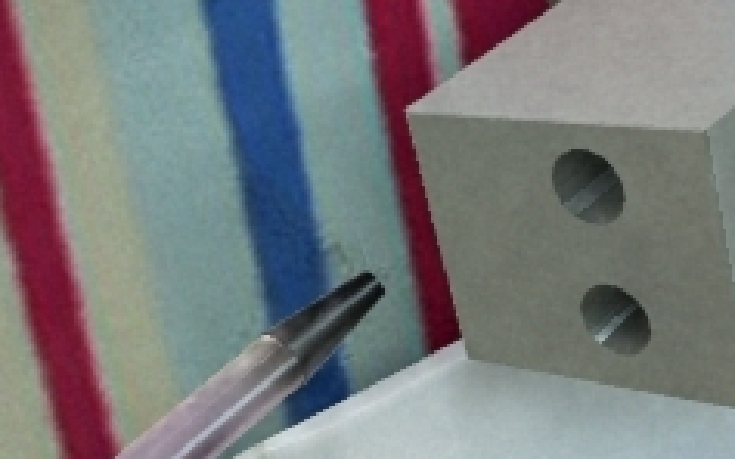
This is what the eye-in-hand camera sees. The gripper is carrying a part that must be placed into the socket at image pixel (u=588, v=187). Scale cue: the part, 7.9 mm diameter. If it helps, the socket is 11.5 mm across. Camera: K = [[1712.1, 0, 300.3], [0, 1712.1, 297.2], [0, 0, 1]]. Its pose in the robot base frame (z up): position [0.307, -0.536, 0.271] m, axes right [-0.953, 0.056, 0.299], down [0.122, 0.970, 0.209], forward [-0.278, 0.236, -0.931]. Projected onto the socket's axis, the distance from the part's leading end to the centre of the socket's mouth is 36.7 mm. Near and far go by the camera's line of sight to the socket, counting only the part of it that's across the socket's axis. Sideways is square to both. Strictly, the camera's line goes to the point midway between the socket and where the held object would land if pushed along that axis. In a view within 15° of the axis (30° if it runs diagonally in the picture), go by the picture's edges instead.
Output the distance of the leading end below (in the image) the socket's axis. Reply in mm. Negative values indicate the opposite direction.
-7.6

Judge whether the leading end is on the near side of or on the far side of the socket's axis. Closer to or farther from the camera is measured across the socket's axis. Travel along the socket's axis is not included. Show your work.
Leading end at [378, 279], socket at [588, 187]
Gap along the axis ≈ 36.7 mm
Pushed straight in, it lands at [543, 151]
Its miss has a component of 12.4 px to the far side
Scale that way ≈ 5.34 px/mm
Offset = 12.4 / 5.34 = 2.3 mm
Final answer: Far side

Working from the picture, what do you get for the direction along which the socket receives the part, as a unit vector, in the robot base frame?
[-0.84, -0.29, -0.46]

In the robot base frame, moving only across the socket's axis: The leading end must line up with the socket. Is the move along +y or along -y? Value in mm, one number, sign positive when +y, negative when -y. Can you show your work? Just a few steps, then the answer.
Move toward the bottom of the picture ≈ 7.6 mm, along [-0.49, 0.78, 0.39]
Move to the far side ≈ -2.3 mm, along [0.25, 0.55, -0.80]
y: 7.6 × 0.78 + -2.3 × 0.55 = 4.7 mm
Final answer: +4.7

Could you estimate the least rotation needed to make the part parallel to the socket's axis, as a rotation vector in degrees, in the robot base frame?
[6, -8, -6]

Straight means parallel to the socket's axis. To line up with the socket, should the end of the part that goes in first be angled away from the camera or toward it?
away

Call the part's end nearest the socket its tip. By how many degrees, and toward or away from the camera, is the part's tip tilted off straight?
11 degrees, toward the camera.

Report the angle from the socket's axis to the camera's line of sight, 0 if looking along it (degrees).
44

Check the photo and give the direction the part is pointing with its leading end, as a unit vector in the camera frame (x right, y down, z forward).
[0.70, -0.57, 0.42]

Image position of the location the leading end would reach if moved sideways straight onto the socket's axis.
[426, 320]
